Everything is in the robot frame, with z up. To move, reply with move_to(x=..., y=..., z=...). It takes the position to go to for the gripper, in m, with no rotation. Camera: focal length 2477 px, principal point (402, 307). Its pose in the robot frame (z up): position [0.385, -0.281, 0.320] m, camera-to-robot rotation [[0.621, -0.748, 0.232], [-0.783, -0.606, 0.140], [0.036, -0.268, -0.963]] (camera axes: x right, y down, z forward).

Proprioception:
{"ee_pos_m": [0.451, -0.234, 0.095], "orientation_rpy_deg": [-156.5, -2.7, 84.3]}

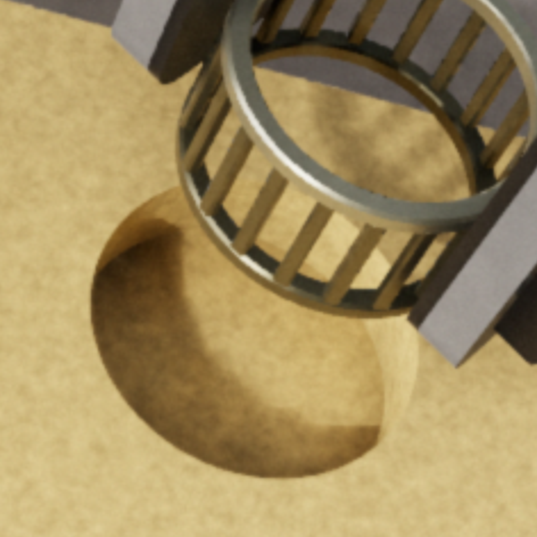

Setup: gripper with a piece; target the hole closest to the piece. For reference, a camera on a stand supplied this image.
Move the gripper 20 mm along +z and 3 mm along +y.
move_to(x=0.451, y=-0.231, z=0.115)
